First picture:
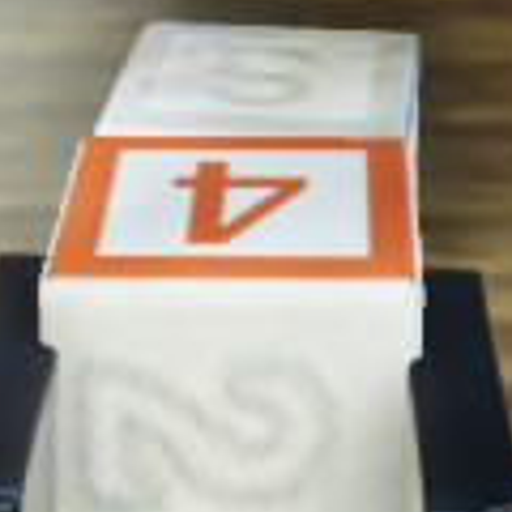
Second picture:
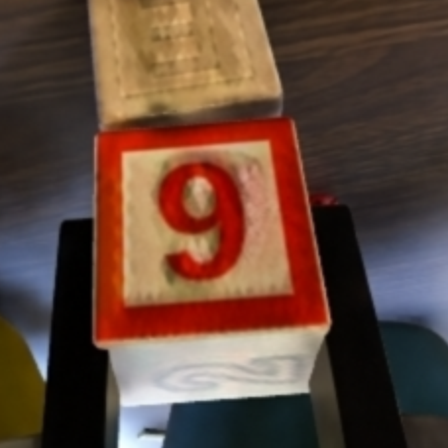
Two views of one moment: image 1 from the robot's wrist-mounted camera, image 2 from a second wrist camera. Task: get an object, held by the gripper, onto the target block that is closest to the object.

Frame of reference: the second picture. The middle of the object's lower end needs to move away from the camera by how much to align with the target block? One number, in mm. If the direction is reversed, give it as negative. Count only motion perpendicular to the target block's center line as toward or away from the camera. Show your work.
The second picture: leading end at [196, 168], target block at [195, 154]
The first picture: leading end at [243, 288], target block at [245, 280]
Let g be the gap along the axis, d the offset away from the second picture's camera, and s the offset to the right in the second picture
s ≈ -0.1 mm
In the second picture it looks 2.3 mm out along the axis: 0.89 g + 0.45 d = 2.3
In the first picture it looks 0.7 mm out along the axis: 0.43 g - 0.87 d + 0.26 s = 0.7
Solving: g = 2.4 mm, d = 0.4 mm
Answer: -0.4
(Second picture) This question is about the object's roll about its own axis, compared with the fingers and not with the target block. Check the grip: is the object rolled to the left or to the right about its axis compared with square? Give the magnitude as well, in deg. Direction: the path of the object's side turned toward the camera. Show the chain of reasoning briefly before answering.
Across its leading end, its midline runs from [105, 175] to [288, 162]
Square in the fingers, that would run from [105, 174] to [288, 163]
So it's rolled about 2° to the left
Answer: Left, 2°
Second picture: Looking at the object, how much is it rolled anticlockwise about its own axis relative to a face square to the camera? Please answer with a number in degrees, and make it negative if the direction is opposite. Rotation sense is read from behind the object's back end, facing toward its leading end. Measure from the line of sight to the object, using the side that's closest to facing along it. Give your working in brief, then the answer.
Across its leading end, its midline runs from [105, 175] to [288, 162]
Square to the camera, that would run from [105, 175] to [288, 162]
So it's rolled about 0°
Answer: 0
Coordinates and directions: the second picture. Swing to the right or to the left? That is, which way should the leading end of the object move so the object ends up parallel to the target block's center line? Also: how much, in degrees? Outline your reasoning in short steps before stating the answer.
Leading end at [196, 168]
20 mm back along its center line: [206, 298]
If it were straight, that would be at [219, 297]
The difference has a component of 12.0 px to the left
At about 6.94 px/mm, that's 12.0 / 6.94 = 1.7 mm
Its back end leans asin(1.7 / 20) = 5° that way, so its leading end points to the right
Answer: Left, 5°
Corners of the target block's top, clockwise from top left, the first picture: [89, 124], [405, 139], [399, 433], [93, 414]
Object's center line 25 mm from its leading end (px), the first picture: [233, 426]
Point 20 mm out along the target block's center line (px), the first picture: [217, 380]
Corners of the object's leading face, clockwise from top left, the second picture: [93, 127], [293, 112], [284, 203], [115, 216]
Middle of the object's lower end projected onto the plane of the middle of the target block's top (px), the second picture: [194, 155]
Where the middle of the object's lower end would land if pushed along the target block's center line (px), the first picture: [247, 277]
